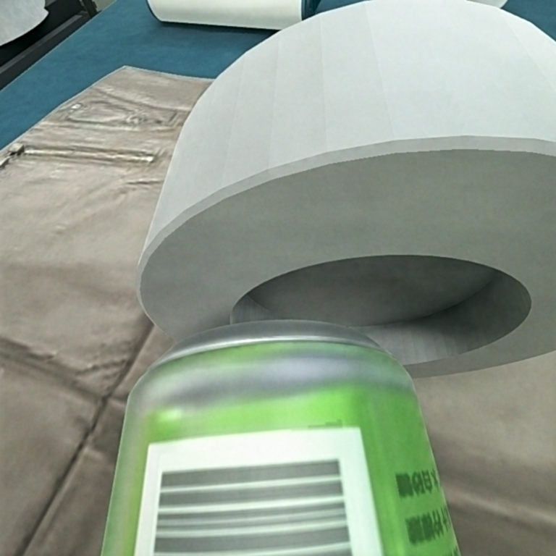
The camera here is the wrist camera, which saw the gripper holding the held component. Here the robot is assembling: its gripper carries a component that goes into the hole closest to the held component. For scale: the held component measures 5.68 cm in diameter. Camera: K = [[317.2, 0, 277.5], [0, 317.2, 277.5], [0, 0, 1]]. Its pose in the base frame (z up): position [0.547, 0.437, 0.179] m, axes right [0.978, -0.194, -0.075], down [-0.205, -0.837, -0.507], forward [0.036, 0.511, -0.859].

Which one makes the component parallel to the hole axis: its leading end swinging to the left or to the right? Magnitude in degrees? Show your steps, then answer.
Leading end at [270, 359]
30 mm back along its center line: [279, 524]
If it were straight, that would be at [261, 524]
The difference has a component of 17.5 px to the right
At about 5.52 px/mm, that's 17.5 / 5.52 = 3.2 mm
Its rear end leans asin(3.2 / 30) = 6° that way, so its leading end points to the left
Answer: right, 6 deg
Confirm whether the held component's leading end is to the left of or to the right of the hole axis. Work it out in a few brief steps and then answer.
Leading end at [270, 359], hole at [365, 331]
Gap along the axis ≈ 4.9 mm
Pushed straight in, it lands at [272, 338]
Its miss has a component of 93.5 px to the left
Scale that way ≈ 4.47 px/mm
Offset = 93.5 / 4.47 = 20.9 mm
Answer: left
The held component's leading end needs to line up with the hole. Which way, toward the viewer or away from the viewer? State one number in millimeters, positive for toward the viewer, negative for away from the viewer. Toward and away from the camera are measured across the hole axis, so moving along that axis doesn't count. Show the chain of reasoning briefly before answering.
Leading end at [270, 359], hole at [365, 331]
Gap along the axis ≈ 4.9 mm
Pushed straight in, it lands at [272, 338]
Its miss has a component of 7.2 px away from the viewer
Scale that way ≈ 1.56 px/mm
Offset = 7.2 / 1.56 = 4.6 mm
Answer: 4.6
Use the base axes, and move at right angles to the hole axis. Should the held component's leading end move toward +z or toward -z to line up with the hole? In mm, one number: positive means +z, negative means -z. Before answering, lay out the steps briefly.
Move to the right ≈ 20.9 mm, along [0.97, -0.24, 0.04]
Move away from the viewer ≈ -4.6 mm, along [0.04, -0.01, -1.00]
z: 20.9 × 0.04 + -4.6 × -1.0 = 5.4 mm
Answer: 5.4
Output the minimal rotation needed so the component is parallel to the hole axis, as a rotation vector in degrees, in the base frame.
[0, 0, -6]
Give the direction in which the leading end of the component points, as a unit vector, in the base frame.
[0.13, 0.99, 0.00]
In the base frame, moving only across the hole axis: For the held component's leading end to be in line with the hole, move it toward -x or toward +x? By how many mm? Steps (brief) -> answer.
Move to the right ≈ 20.9 mm, along [0.97, -0.24, 0.04]
Move away from the viewer ≈ -4.6 mm, along [0.04, -0.01, -1.00]
x: 20.9 × 0.97 + -4.6 × 0.04 = 20.1 mm
Answer: +x, 20.1 mm
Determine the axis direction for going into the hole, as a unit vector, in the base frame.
[0.24, 0.97, 0.00]
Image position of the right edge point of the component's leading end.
[376, 349]
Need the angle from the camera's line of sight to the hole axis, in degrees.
69 deg
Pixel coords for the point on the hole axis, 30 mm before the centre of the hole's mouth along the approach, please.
[382, 501]
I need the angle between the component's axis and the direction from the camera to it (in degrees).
73 deg
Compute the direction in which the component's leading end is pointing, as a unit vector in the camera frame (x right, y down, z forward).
[-0.06, -0.86, 0.51]
